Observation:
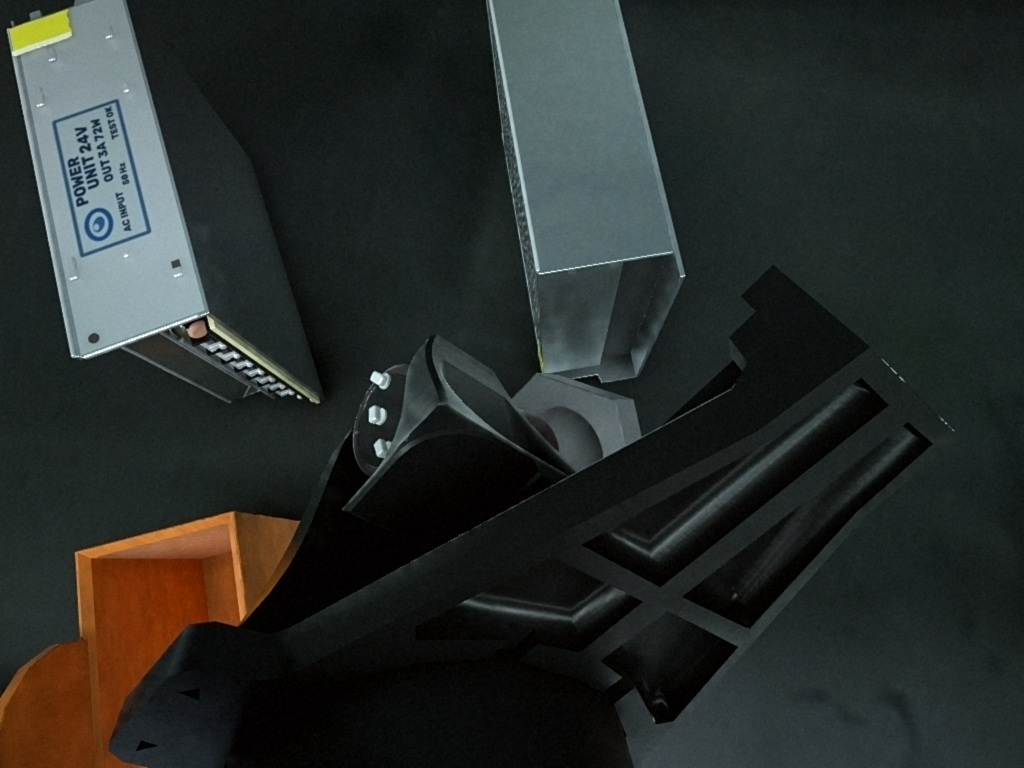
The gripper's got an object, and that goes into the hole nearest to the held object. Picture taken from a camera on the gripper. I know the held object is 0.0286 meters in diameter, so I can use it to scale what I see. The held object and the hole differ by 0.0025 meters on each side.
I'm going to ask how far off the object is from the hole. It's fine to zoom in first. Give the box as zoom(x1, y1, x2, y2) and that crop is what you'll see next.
zoom(390, 260, 760, 630)
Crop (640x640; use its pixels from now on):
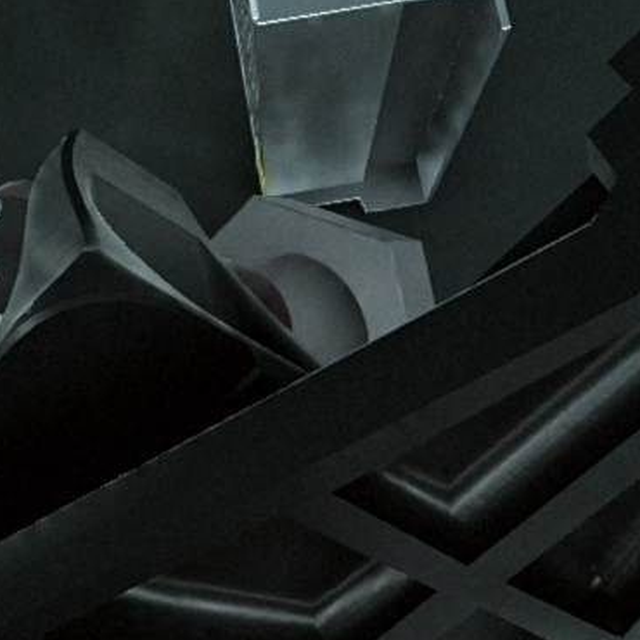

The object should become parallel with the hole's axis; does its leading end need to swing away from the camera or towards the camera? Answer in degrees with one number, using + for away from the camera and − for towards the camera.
+12

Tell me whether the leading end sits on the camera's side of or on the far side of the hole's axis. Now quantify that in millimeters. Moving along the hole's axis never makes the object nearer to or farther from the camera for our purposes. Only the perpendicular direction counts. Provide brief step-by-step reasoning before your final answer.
Leading end at x=230, y=351, hole at x=280, y=345
Gap along the axis ≈ 13.2 mm
Pushed straight in, it lands at x=264, y=345
Its miss has a component of 16.1 px away from the camera
Scale that way ≈ 5.0 px/mm
Offset = 16.1 / 5.0 = 3.2 mm
Final answer: Far side, 3.2 mm

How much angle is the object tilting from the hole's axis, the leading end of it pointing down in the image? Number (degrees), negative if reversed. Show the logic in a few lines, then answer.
Leading end at x=230, y=351
30 mm back along its center line: x=99, y=309
If it were straight, that would be at x=133, y=367
The difference has a component of 64.1 px up in the image
At about 6.76 px/mm, that's 64.1 / 6.76 = 9.5 mm
Its tail end leans asin(9.5 / 30) = 18° that way, so its leading end points down in the image
Final answer: +18

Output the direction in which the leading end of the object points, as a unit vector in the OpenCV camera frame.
[0.67, 0.30, 0.68]

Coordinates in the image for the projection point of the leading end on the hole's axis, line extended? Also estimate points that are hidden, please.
x=247, y=351
